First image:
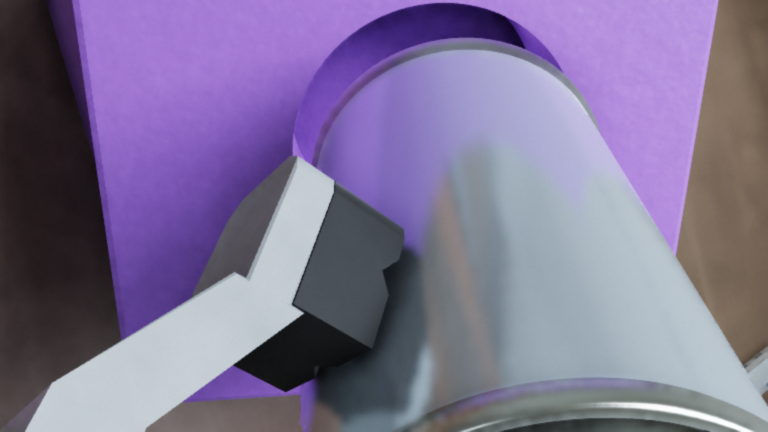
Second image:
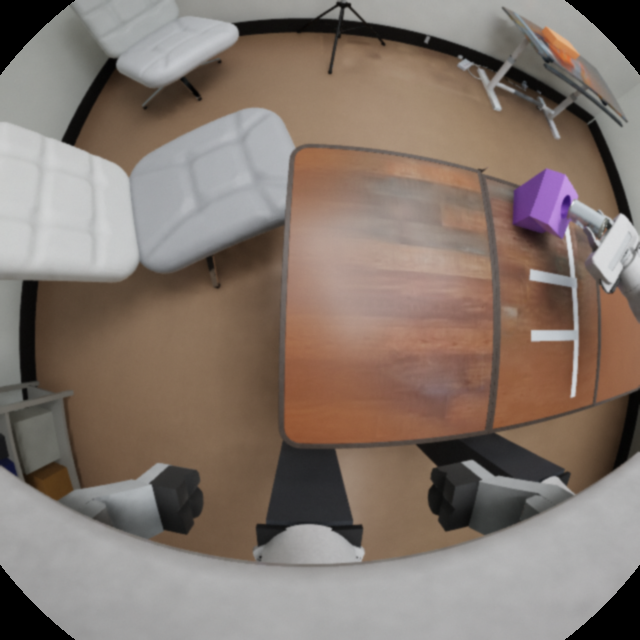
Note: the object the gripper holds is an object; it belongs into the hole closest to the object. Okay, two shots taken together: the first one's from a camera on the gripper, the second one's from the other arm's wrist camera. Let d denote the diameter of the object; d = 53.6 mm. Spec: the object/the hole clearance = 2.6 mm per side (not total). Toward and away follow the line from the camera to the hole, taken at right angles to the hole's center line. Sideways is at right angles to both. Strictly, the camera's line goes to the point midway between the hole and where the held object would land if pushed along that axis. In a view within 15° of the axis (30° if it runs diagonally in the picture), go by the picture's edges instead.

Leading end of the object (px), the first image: (456, 176)
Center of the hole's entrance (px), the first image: (437, 149)
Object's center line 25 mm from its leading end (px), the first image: (473, 249)
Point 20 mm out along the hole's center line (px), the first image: (456, 185)
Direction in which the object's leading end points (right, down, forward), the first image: [-0.04, -0.51, 0.86]
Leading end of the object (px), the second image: (571, 209)
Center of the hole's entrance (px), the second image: (565, 206)
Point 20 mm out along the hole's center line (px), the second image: (572, 210)
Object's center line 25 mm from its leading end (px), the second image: (580, 214)
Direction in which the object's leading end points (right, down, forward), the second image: [-0.41, -0.62, 0.67]
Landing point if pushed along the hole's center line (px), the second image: (565, 206)
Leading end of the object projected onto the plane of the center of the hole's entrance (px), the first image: (439, 146)

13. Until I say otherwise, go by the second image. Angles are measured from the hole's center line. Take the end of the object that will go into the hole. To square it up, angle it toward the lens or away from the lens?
Away from the lens

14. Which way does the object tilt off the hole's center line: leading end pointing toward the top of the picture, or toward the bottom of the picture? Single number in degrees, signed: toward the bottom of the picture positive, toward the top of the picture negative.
-6

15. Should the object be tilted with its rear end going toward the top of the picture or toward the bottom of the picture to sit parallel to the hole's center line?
Up

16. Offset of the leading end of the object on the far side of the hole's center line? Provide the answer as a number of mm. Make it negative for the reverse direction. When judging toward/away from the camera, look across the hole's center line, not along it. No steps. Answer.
-0.5
